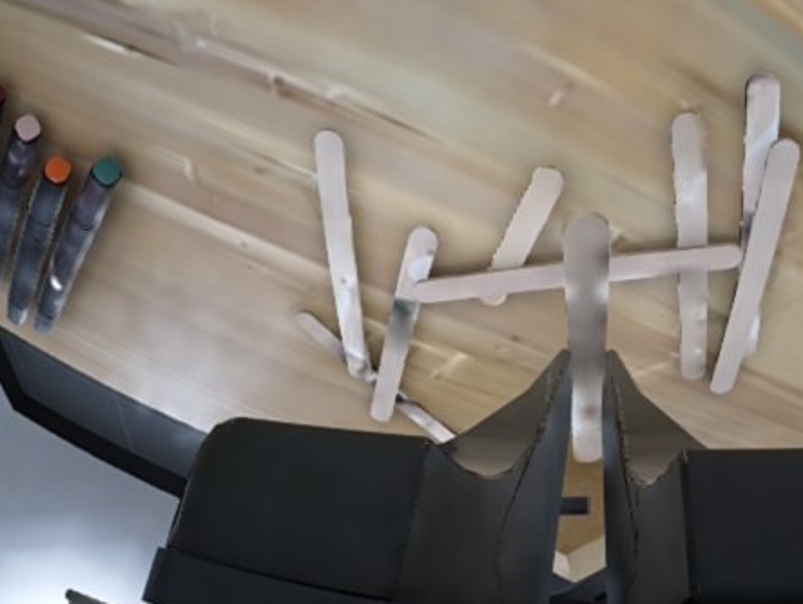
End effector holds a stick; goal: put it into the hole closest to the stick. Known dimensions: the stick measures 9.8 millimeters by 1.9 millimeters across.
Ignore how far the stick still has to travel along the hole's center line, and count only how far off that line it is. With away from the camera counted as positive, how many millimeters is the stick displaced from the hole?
7.7 mm

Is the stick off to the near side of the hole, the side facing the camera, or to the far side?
far

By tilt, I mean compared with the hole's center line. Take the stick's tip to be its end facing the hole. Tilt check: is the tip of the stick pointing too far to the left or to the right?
left

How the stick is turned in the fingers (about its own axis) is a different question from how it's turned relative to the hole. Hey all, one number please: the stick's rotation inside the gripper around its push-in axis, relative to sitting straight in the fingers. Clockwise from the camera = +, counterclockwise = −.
-8°

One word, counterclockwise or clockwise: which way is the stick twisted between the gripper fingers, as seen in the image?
counterclockwise

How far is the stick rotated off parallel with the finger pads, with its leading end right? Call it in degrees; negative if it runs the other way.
0

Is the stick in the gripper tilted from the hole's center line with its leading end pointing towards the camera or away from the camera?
away

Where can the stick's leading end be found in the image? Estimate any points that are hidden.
(587, 460)

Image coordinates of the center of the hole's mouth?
(567, 505)

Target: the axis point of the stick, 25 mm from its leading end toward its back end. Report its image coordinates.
(587, 428)

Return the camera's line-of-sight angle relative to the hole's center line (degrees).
28

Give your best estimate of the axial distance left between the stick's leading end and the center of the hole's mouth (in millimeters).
17.5

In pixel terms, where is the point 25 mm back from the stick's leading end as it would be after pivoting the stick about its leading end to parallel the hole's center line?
(581, 420)

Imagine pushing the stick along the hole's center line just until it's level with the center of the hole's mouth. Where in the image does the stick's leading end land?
(591, 483)

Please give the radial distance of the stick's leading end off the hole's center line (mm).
13.0

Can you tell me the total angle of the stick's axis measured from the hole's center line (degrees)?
8
